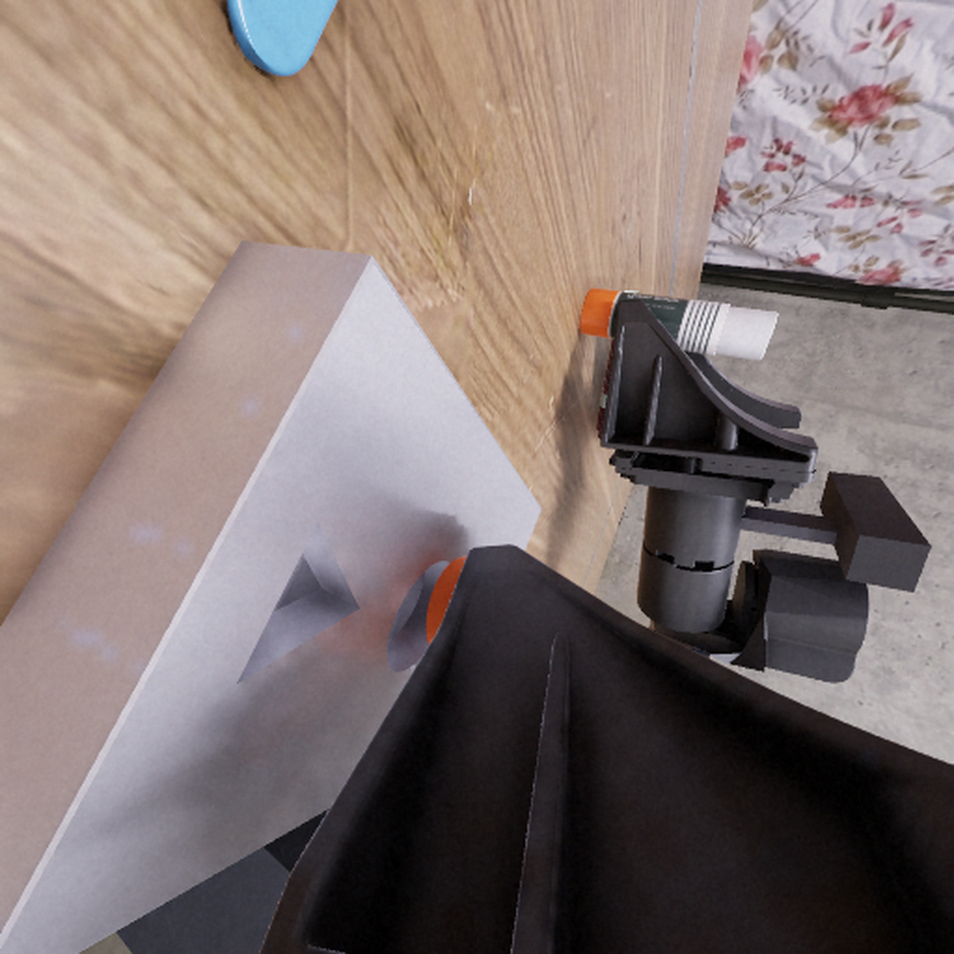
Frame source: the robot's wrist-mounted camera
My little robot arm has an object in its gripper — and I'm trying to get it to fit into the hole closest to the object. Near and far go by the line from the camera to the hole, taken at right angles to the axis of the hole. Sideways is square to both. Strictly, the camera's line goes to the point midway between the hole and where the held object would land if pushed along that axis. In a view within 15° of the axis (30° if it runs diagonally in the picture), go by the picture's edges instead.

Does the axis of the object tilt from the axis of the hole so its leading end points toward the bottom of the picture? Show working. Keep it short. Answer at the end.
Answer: Leading end at (457, 607)
10 mm back along its center line: (490, 615)
If it were straight, that would be at (490, 623)
The difference has a component of 6.0 px toward the top of the picture
At about 4.06 px/mm, that's 6.0 / 4.06 = 1.5 mm
Its tail end leans asin(1.5 / 10) = 9° that way, so its leading end points toward the bottom of the picture
So: yes

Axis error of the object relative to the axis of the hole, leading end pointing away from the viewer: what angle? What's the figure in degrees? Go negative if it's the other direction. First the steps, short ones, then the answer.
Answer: If it were straight, the object would be seen about 70° from end-on
It's seen about 59° from end-on
Its tail end leans 70 - 59 = 11° toward the viewer, so its leading end points away from the viewer
So: 11

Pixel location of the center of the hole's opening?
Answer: (424, 615)

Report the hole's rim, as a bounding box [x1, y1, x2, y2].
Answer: [386, 561, 454, 672]

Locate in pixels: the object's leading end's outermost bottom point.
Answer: (440, 659)

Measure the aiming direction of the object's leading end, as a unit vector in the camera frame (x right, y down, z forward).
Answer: [-0.85, -0.07, 0.52]

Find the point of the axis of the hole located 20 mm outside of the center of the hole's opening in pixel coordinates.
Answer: (489, 648)

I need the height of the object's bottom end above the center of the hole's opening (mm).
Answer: 7.8 mm
